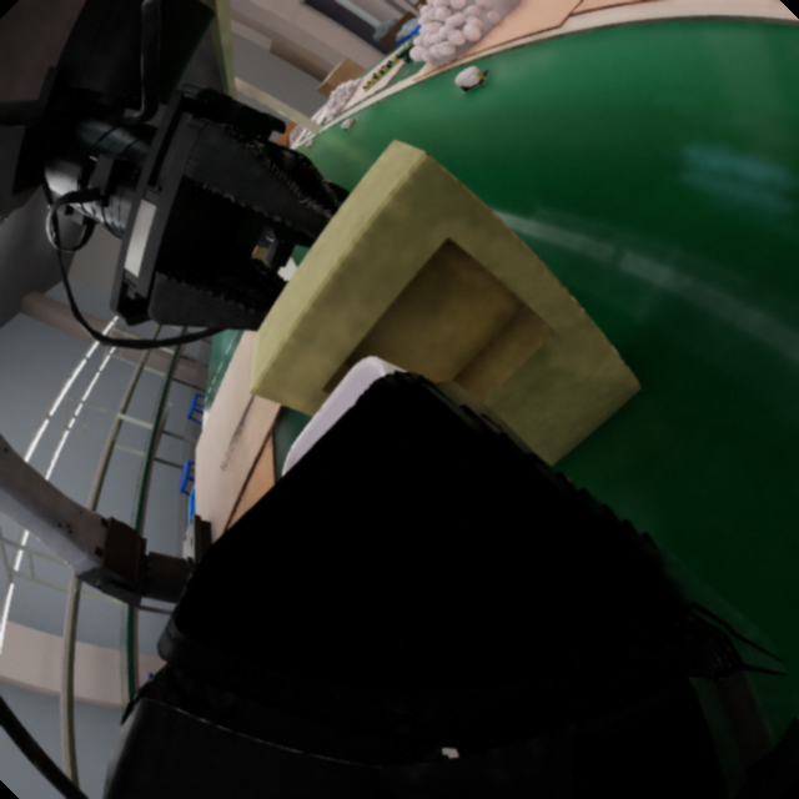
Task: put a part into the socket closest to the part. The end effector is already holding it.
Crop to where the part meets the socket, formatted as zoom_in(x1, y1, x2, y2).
zoom_in(170, 110, 640, 580)
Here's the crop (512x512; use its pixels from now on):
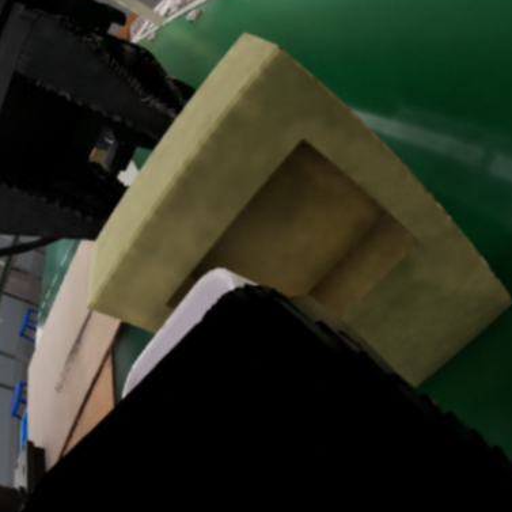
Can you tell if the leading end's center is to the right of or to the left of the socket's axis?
Left
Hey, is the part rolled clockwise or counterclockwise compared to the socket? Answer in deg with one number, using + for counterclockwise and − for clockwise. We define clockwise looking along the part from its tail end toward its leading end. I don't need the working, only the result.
0
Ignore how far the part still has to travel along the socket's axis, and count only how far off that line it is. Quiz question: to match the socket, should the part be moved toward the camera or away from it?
Toward it
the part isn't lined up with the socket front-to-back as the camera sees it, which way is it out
back, away from the camera
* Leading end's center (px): (236, 350)
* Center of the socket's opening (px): (301, 270)
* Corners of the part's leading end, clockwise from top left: (209, 265), (340, 328), (255, 406), (127, 371)
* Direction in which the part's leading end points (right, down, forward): [-0.24, -0.68, 0.69]
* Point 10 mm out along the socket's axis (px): (316, 298)
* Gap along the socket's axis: 3.9 mm
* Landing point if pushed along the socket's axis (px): (233, 338)
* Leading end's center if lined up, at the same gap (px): (306, 280)
